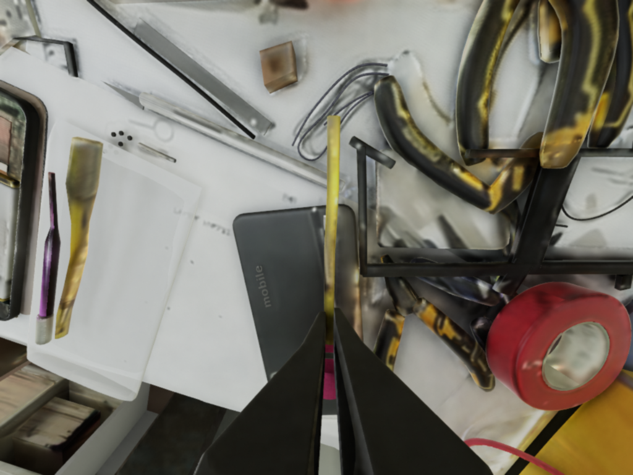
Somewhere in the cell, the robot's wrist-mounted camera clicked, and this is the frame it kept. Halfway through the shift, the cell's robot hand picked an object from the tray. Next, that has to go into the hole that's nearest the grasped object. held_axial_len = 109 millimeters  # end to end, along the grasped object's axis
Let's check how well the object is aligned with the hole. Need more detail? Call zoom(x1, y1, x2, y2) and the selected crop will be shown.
zoom(300, 290, 400, 390)
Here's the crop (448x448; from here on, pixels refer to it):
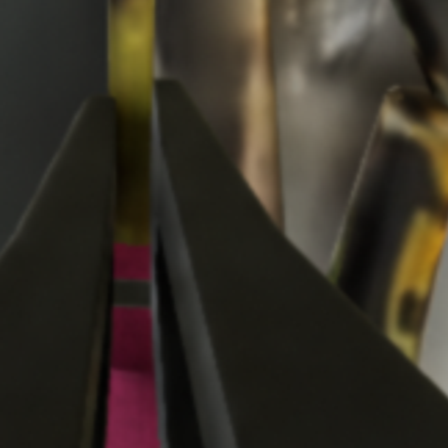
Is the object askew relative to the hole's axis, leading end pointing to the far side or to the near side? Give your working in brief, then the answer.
Leading end at [131, 239]
30 mm back along its center line: [136, 24]
If it were straight, that would be at [137, 17]
The difference has a component of 7.3 px to the near side
At about 4.71 px/mm, that's 7.3 / 4.71 = 1.5 mm
Its back end leans asin(1.5 / 30) = 3° that way, so its leading end points to the far side
=> Far side
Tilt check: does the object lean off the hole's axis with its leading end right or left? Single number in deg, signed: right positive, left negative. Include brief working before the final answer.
Leading end at [131, 239]
30 mm back along its center line: [136, 24]
If it were straight, that would be at [137, 17]
The difference has a component of 1.0 px left
At about 8.99 px/mm, that's 1.0 / 8.99 = 0.1 mm
Its back end leans asin(0.1 / 30) = 0° that way
=> 0
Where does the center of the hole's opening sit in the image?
[132, 293]
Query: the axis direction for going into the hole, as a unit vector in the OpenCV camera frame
[-0.01, 0.96, 0.26]
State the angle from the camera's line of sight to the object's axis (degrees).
45°
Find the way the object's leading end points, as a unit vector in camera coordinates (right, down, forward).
[0.00, 0.95, 0.31]
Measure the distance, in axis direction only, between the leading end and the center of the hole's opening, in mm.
8.2 mm
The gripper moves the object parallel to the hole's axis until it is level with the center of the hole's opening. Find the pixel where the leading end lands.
[130, 294]
